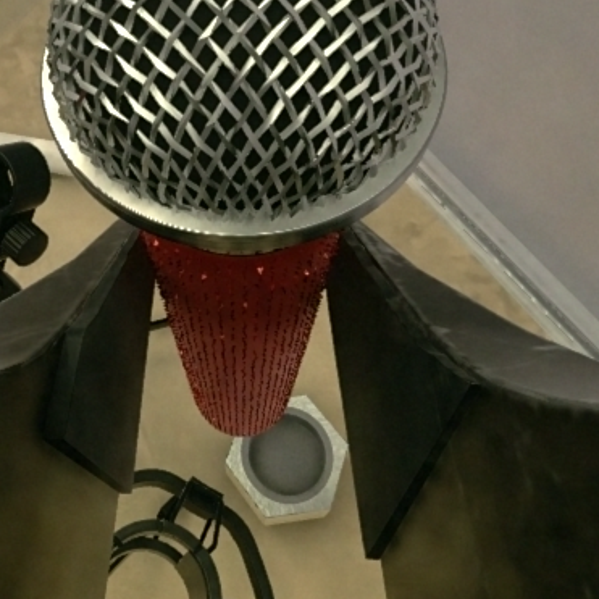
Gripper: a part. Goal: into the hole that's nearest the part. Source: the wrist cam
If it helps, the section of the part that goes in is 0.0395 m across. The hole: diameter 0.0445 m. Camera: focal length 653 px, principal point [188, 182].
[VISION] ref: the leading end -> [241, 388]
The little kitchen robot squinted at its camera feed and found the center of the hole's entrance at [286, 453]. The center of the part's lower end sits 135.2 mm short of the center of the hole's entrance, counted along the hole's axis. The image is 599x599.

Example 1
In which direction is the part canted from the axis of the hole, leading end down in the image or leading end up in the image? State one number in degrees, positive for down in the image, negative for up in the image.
-4

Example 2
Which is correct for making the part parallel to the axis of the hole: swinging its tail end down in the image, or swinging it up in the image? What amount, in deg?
4° up

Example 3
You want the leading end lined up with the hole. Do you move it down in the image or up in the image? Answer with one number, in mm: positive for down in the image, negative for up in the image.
0.9
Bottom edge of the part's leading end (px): [243, 437]
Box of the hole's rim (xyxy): [248, 413, 325, 495]
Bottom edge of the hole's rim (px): [290, 495]
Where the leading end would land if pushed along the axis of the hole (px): [244, 452]
